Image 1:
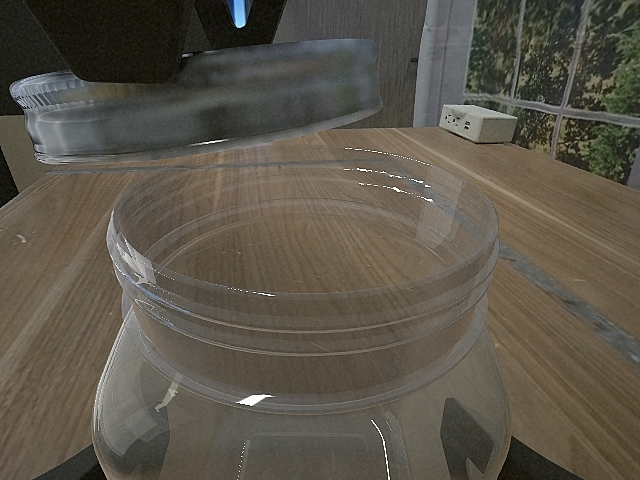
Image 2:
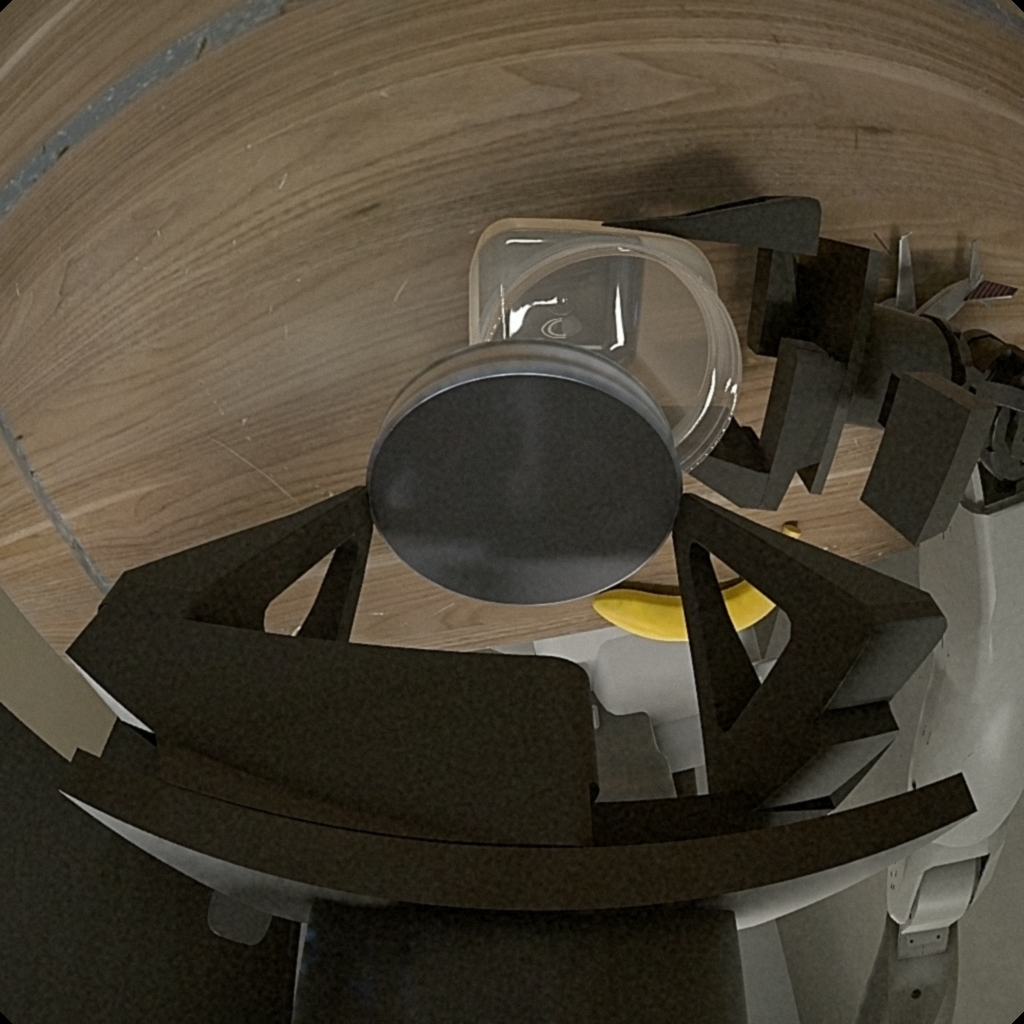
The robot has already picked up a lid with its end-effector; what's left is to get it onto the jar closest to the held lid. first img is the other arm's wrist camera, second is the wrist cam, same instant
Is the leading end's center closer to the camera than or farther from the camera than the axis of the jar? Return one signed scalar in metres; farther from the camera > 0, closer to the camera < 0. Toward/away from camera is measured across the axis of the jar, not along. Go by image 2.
0.0140
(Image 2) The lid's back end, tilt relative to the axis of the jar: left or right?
left
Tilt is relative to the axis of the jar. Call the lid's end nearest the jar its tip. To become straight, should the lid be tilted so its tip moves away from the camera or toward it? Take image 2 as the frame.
It should be tilted so its tip moves away from the camera.
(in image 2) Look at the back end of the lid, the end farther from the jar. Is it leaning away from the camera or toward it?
Away
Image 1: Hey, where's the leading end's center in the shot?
(223, 124)
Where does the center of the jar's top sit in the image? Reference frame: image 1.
(307, 188)
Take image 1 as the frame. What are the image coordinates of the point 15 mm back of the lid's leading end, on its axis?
(209, 64)
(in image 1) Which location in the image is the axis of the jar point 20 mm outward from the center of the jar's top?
(308, 91)
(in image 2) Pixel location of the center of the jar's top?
(617, 389)
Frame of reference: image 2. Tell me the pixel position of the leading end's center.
(524, 476)
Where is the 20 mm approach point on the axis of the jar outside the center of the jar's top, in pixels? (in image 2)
(635, 419)
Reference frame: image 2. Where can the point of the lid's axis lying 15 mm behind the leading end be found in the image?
(523, 513)
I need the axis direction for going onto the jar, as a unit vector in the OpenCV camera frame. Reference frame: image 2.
[-0.04, -0.59, 0.81]
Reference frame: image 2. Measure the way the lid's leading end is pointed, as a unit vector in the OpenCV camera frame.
[0.03, -0.69, 0.72]
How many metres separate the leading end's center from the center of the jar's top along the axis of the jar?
0.0080 m
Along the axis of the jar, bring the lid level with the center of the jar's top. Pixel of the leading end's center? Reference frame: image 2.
(522, 462)
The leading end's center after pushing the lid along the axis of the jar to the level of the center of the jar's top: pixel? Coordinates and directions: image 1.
(226, 153)
